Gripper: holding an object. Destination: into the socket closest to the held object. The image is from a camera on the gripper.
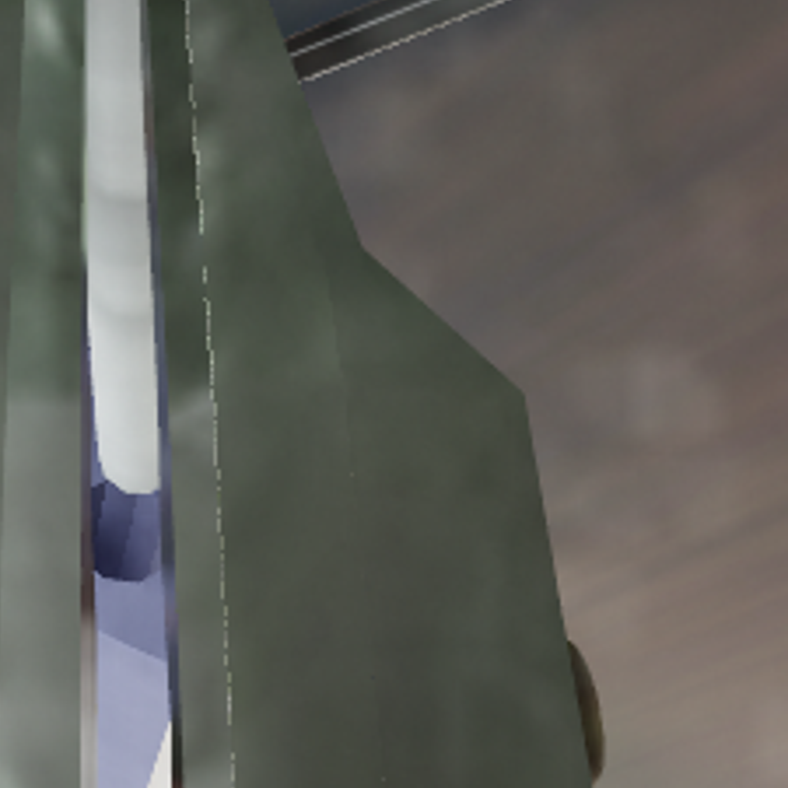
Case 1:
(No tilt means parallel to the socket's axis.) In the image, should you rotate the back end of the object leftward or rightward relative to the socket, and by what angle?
Rightward, 8°
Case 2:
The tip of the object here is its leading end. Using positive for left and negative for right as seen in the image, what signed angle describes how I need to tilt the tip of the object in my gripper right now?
8°
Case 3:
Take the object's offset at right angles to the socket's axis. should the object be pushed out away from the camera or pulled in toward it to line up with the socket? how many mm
pulled in toward the camera, 2 mm
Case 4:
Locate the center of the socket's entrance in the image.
(122, 529)
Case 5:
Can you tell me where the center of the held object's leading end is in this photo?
(138, 461)
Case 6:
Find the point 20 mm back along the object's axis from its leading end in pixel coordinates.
(132, 317)
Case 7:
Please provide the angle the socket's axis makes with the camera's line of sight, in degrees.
29
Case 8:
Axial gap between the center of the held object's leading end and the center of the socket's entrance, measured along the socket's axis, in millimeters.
8 mm
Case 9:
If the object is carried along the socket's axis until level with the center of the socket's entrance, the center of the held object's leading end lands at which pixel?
(126, 512)
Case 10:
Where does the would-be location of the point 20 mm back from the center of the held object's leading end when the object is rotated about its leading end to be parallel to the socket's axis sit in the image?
(171, 317)
